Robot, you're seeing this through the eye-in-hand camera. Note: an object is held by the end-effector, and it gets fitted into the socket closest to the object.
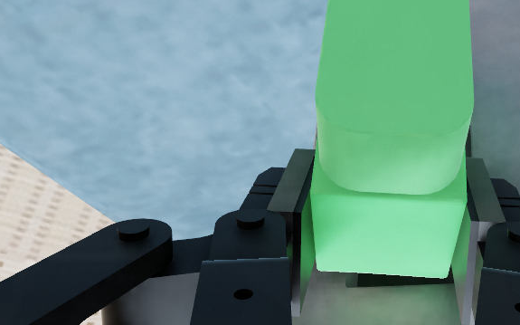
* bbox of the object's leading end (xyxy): [316, 72, 448, 280]
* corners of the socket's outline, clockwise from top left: [362, 89], [468, 78], [478, 282], [345, 288]
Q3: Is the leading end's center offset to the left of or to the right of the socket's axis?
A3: left
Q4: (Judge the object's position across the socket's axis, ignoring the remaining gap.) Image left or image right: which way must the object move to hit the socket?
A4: Image right
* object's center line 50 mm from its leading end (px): [399, 33]
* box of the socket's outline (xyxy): [345, 78, 478, 288]
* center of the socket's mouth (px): [412, 173]
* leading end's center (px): [387, 164]
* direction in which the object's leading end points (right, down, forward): [-0.05, 0.63, 0.77]
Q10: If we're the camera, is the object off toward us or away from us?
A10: away from us
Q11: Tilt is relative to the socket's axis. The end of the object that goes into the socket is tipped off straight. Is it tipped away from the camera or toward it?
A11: away
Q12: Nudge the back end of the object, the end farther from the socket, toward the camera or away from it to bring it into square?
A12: Away from it
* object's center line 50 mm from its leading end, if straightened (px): [341, 31]
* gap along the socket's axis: 4.9 mm
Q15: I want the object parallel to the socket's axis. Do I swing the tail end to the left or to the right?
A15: left
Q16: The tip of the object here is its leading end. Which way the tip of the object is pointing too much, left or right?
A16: It points too much to the left.
